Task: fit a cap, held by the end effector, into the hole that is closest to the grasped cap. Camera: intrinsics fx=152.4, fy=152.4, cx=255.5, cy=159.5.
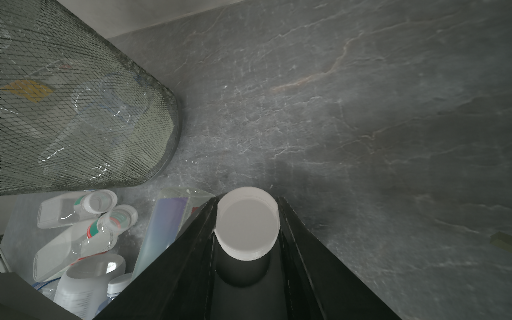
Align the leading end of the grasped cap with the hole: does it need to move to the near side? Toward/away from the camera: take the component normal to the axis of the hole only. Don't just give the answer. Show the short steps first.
Leading end at (247, 224), hole at (243, 248)
Gap along the axis ≈ 24.5 mm
Pushed straight in, it lands at (245, 237)
Its miss has a component of 11.6 px to the far side
Scale that way ≈ 1.46 px/mm
Offset = 11.6 / 1.46 = 7.9 mm
Final answer: yes
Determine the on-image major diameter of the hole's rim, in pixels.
68 px
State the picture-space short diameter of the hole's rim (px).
60 px
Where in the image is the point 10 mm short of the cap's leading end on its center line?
(247, 218)
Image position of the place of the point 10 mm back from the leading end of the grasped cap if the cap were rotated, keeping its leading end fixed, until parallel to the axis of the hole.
(248, 218)
